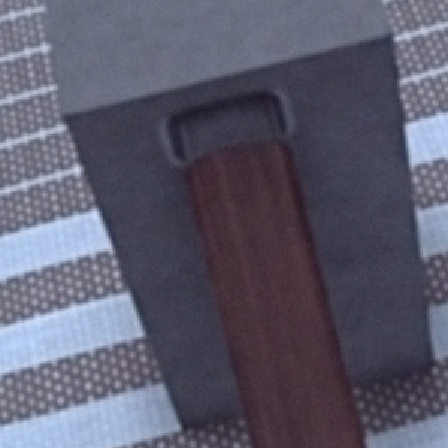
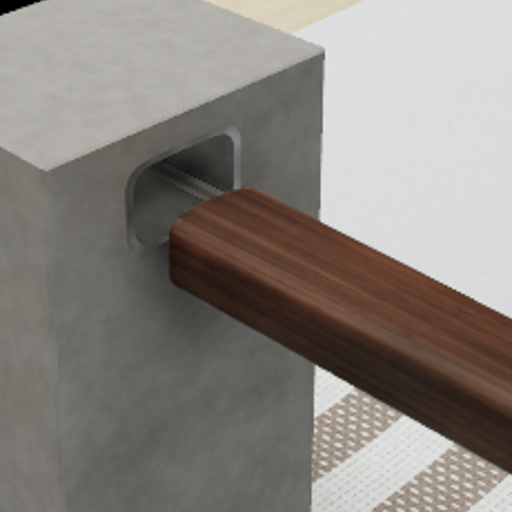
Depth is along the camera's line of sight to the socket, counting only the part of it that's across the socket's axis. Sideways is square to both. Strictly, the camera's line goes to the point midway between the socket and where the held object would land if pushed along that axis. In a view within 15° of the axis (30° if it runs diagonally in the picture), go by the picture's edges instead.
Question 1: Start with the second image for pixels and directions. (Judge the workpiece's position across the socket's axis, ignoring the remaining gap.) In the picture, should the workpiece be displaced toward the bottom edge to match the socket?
No
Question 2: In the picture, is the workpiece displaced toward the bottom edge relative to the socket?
Yes
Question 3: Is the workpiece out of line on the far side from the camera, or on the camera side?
On the far side from the camera, 3.6 mm.
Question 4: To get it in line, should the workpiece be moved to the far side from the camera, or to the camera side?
To the camera side, 3.6 mm.
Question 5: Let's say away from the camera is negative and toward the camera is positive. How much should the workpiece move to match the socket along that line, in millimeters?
+3.6 mm
